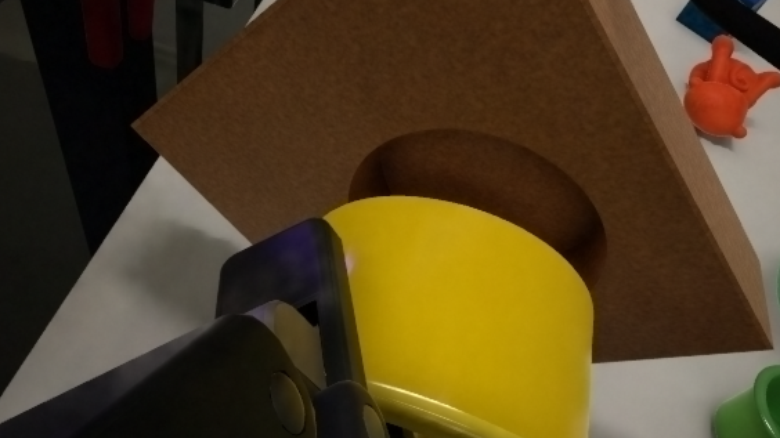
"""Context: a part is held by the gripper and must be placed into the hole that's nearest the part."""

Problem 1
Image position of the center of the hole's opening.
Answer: (467, 237)
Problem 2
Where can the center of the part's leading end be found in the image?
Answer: (444, 283)
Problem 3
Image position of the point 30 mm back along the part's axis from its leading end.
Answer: (410, 400)
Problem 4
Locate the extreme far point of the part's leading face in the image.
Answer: (424, 336)
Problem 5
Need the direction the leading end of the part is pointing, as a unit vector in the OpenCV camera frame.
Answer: [0.30, -0.74, 0.60]
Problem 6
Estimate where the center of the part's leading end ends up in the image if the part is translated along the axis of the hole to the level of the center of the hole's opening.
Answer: (471, 212)
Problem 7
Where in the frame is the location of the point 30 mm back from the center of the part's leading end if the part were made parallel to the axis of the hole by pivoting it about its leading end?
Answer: (404, 391)
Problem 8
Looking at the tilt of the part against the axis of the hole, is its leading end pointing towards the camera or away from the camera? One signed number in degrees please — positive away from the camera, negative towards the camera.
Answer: -6.7
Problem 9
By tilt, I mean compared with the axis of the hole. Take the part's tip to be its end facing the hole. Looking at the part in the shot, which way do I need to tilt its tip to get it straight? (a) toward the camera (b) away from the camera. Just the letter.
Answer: b
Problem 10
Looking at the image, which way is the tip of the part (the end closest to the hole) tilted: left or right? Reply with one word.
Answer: left
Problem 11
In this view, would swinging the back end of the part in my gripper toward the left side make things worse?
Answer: No
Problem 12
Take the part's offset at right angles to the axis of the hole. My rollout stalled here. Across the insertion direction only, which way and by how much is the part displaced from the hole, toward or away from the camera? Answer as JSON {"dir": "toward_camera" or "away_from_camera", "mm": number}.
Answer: {"dir": "toward_camera", "mm": 10.6}
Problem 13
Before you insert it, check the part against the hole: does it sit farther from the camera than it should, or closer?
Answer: Closer
